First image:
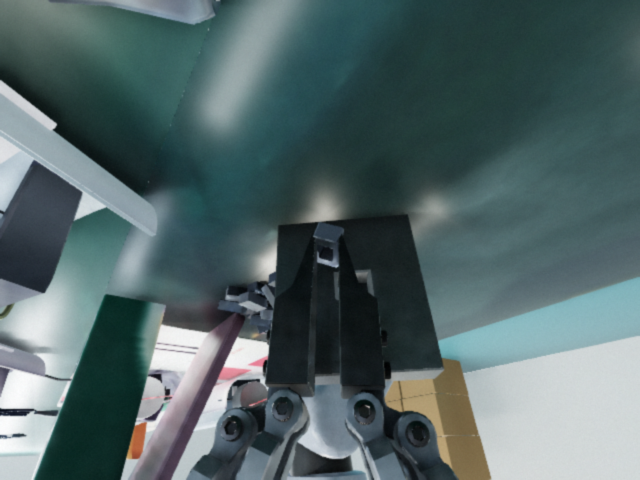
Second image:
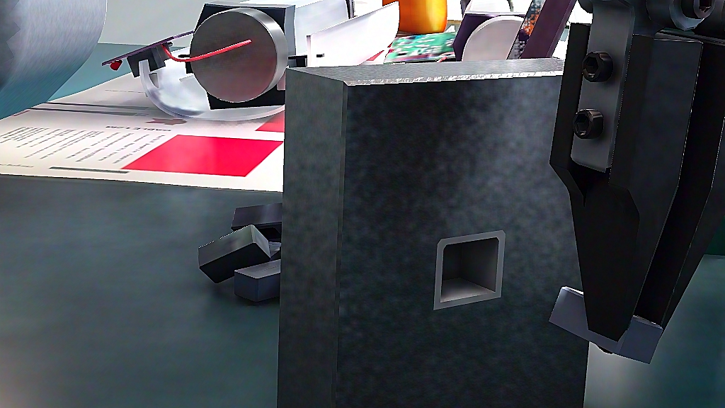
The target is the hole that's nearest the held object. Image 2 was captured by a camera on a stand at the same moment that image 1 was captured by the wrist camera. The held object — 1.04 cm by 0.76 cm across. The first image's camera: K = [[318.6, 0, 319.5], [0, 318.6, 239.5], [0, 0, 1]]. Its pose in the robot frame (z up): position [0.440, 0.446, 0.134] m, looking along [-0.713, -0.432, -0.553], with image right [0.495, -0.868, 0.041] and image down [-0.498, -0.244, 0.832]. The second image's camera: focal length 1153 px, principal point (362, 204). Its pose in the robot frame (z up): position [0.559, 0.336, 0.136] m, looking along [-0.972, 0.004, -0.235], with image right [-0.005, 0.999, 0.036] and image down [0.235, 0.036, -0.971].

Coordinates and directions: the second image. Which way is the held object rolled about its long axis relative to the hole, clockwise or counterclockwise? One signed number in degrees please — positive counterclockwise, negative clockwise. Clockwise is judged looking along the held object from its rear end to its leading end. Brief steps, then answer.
Across its leading end, its midline runs from (564, 325) to (577, 290)
Matched to the hole, that would run from (569, 325) to (573, 290)
So it's rolled about 21° clockwise
Answer: -21

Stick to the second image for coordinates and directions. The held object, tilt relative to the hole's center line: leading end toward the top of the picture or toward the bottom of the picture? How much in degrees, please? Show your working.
Leading end at (571, 308)
10 mm back along its center line: (605, 324)
If it were straight, that would be at (607, 322)
The difference has a component of 2.3 px toward the bottom of the picture
At about 5.15 px/mm, that's 2.3 / 5.15 = 0.4 mm
Its rear end leans asin(0.4 / 10) = 2° that way, so its leading end points toward the top of the picture
Answer: 2° up

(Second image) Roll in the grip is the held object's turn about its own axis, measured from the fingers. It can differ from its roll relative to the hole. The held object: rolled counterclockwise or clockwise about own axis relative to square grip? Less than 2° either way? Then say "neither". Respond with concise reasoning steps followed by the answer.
Across its leading end, its midline runs from (564, 325) to (577, 290)
Square in the fingers, that would run from (568, 325) to (573, 290)
So it's rolled about 18° clockwise
Answer: clockwise

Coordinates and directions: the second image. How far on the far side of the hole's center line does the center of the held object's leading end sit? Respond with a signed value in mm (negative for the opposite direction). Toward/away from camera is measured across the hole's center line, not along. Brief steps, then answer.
The second image: leading end at (571, 308), hole at (470, 269)
The first image: leading end at (328, 258), hole at (353, 284)
Let g be the gap along the axis, d the offset away from the second image's camera, and s the offset downward in the second image
s ≈ -0.3 mm
In the second image it looks 21.6 mm out along the axis: 0.69 g + 0.72 d = 21.6
In the first image it looks -10.5 mm across the axis (right is positive): -0.94 d + 0.34 s = -10.5
Solving: g = 19.8 mm, d = 11.1 mm
Answer: 11.1

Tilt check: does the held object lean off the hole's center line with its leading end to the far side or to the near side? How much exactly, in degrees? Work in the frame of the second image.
2° to the far side
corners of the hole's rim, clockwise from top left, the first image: (337, 274), (367, 272), (370, 295), (338, 297)
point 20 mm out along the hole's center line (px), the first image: (352, 264)
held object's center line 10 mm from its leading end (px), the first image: (328, 245)
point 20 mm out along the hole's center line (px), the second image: (536, 295)
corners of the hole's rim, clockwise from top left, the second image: (443, 245), (499, 236), (495, 292), (440, 302)
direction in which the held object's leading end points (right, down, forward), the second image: [-0.52, -0.24, 0.82]
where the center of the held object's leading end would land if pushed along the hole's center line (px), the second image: (505, 281)
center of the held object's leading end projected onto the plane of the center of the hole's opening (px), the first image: (331, 278)
